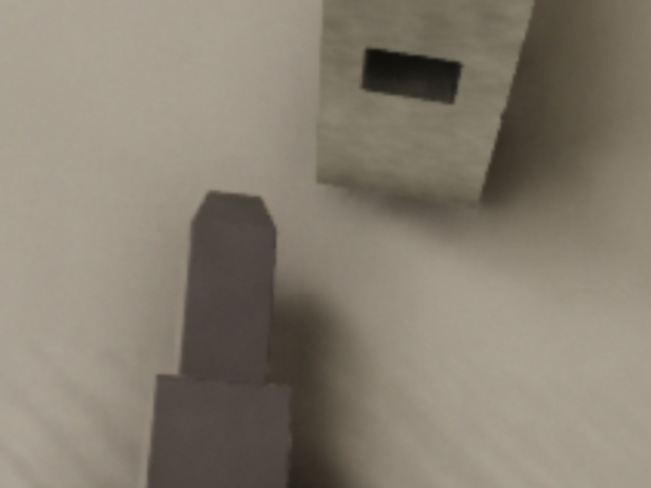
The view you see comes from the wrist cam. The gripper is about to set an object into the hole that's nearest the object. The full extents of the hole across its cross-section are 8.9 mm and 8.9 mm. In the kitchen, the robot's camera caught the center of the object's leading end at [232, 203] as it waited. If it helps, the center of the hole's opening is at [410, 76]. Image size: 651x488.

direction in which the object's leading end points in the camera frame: [0.03, -0.88, 0.48]
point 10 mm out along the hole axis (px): [394, 176]

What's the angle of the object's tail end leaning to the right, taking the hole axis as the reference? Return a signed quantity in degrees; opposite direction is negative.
6.7

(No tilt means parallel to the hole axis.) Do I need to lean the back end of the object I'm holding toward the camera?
No.

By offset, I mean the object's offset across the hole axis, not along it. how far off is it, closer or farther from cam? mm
farther, 13 mm

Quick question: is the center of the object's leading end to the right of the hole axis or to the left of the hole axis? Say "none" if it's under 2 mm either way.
left

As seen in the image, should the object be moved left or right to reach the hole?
Right

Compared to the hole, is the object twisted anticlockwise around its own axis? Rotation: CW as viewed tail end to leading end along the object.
no
